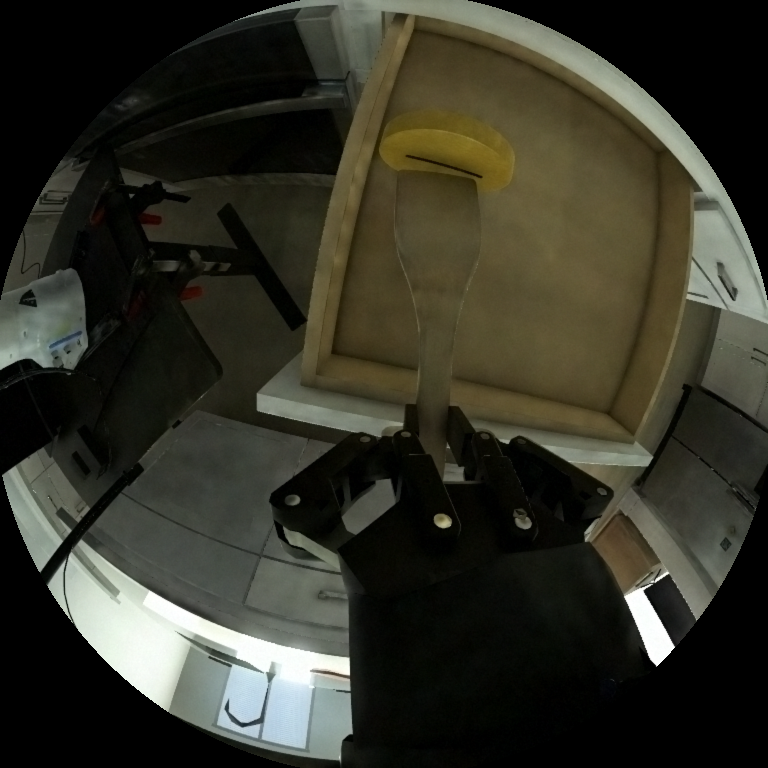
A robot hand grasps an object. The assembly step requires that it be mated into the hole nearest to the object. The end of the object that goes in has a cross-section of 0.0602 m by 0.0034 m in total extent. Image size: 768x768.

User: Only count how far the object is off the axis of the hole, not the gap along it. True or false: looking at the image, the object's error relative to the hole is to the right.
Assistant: False

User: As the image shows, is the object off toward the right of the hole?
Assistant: No

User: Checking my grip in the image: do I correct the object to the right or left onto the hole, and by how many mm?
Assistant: Right, 4 mm

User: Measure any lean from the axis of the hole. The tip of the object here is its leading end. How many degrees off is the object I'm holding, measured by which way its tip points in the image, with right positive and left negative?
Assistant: -10°

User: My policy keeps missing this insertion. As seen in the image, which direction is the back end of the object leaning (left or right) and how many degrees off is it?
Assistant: Right, 10 degrees

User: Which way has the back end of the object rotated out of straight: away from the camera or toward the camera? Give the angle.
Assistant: Toward the camera, 17°

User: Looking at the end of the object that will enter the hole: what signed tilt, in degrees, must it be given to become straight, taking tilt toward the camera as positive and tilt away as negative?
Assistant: 17°

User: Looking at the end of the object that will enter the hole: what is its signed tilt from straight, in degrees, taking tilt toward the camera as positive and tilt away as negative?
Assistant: -17°
